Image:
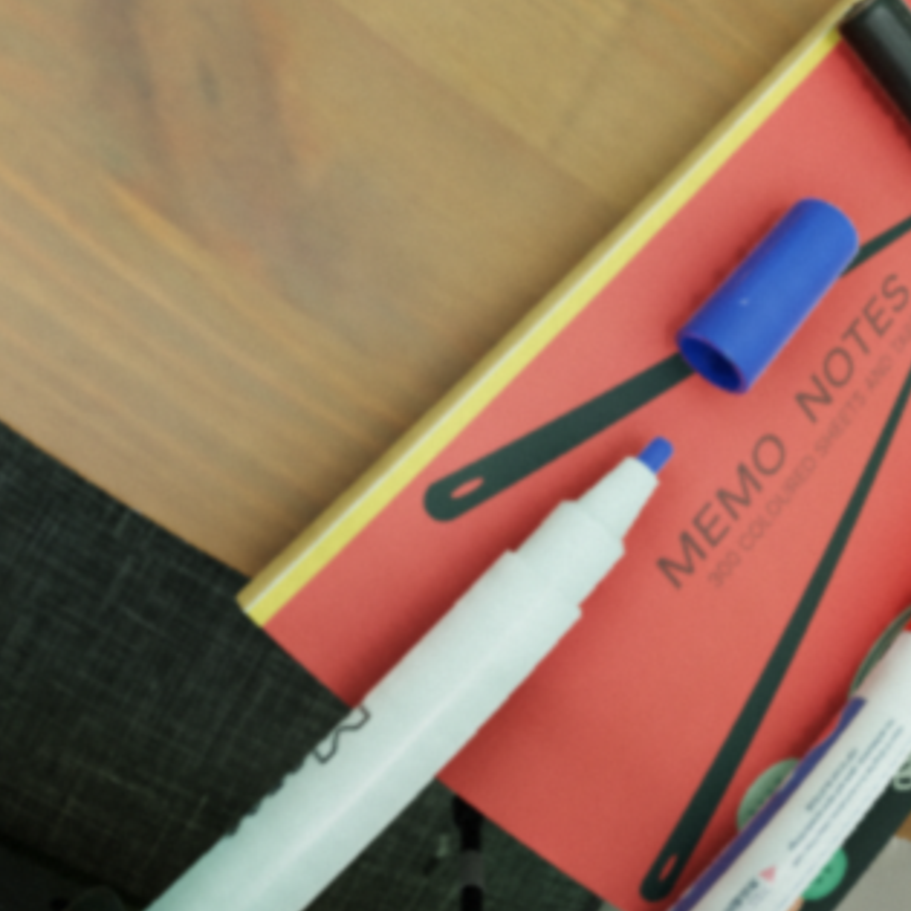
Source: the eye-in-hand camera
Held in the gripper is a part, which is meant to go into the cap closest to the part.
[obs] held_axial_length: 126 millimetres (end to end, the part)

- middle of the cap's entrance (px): [710, 363]
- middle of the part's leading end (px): [666, 442]
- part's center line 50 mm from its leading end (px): [447, 685]
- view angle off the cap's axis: 68 degrees
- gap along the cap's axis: 15.5 mm
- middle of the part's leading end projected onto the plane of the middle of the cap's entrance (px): [727, 372]
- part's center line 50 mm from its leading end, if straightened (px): [443, 681]
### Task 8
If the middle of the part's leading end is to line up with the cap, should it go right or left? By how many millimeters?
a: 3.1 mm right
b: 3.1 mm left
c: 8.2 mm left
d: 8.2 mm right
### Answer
b
